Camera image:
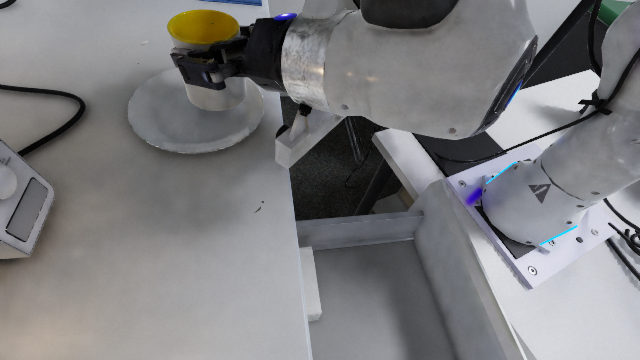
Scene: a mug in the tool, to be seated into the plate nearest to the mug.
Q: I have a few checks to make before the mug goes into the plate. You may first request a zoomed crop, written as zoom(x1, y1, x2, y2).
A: zoom(80, 0, 340, 260)
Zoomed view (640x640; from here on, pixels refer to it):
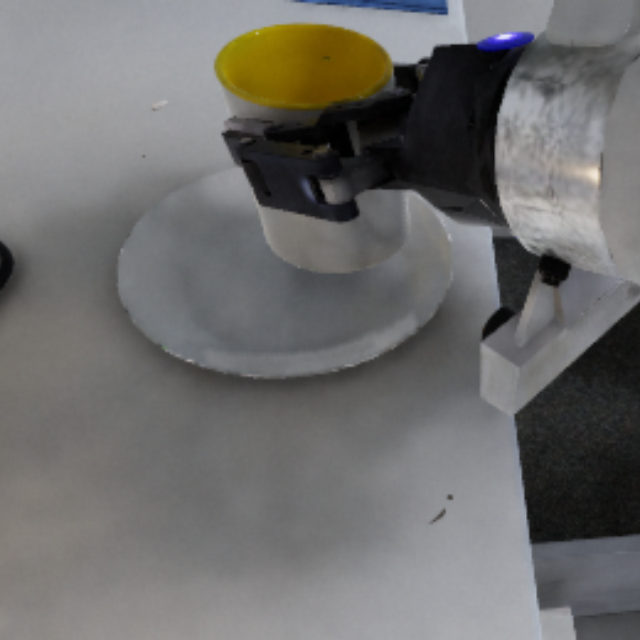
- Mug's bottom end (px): (339, 227)
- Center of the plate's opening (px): (294, 254)
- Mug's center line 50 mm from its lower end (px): (323, 150)
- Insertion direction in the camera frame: [-0.14, 0.56, 0.82]
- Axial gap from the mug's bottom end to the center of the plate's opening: 16 mm
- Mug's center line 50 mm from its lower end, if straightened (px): (325, 152)
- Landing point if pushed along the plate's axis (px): (343, 249)
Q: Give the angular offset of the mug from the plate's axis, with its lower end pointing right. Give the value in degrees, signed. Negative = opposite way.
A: +1
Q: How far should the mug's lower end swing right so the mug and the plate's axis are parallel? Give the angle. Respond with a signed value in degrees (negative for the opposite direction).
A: -1
